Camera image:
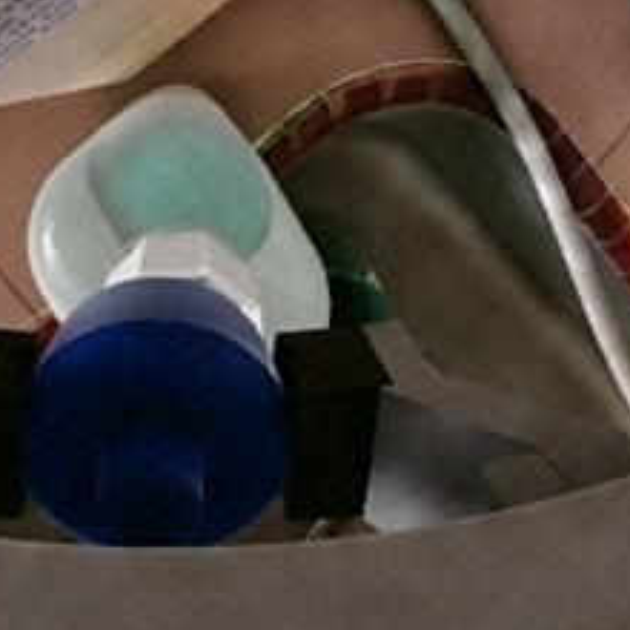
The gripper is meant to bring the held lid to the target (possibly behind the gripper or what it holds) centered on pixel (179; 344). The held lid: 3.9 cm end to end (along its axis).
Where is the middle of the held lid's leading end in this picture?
(157, 377)

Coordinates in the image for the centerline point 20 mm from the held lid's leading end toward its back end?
(153, 436)

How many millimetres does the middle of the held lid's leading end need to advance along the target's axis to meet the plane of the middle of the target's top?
3.4 mm

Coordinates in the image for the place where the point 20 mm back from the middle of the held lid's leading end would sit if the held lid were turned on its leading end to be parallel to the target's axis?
(151, 447)

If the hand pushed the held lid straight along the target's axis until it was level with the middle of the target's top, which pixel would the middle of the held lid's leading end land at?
(158, 368)

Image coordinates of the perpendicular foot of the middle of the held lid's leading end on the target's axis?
(179, 353)

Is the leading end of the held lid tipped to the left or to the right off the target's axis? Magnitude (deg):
0°

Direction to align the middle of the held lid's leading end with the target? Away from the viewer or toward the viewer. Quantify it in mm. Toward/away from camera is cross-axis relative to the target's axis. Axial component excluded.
3.8 mm toward

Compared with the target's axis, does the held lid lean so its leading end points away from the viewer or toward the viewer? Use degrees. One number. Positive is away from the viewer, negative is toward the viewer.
+4

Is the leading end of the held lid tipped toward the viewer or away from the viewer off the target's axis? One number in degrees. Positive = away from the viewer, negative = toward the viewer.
+4
